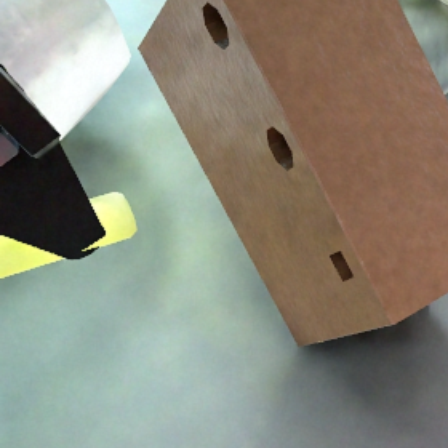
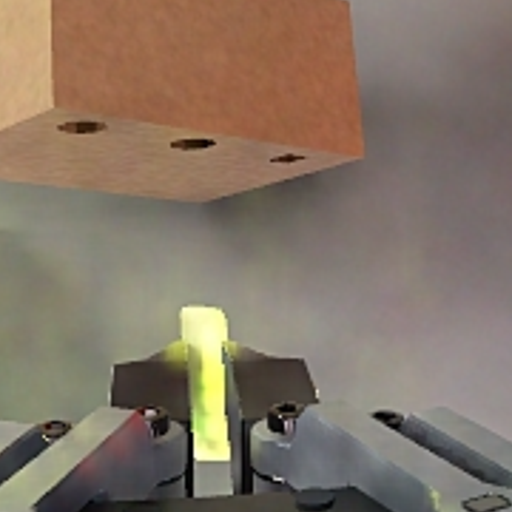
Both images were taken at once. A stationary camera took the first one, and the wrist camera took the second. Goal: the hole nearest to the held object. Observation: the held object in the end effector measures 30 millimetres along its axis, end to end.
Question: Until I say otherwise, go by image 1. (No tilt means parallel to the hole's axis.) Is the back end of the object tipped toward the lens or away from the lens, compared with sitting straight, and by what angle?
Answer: Toward the lens, 5°

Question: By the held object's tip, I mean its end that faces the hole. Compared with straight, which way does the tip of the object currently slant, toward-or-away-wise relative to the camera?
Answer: Away from the camera

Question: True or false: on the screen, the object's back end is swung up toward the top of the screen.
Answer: True

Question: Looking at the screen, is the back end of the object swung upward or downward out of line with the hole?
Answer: upward

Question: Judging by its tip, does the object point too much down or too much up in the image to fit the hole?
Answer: down
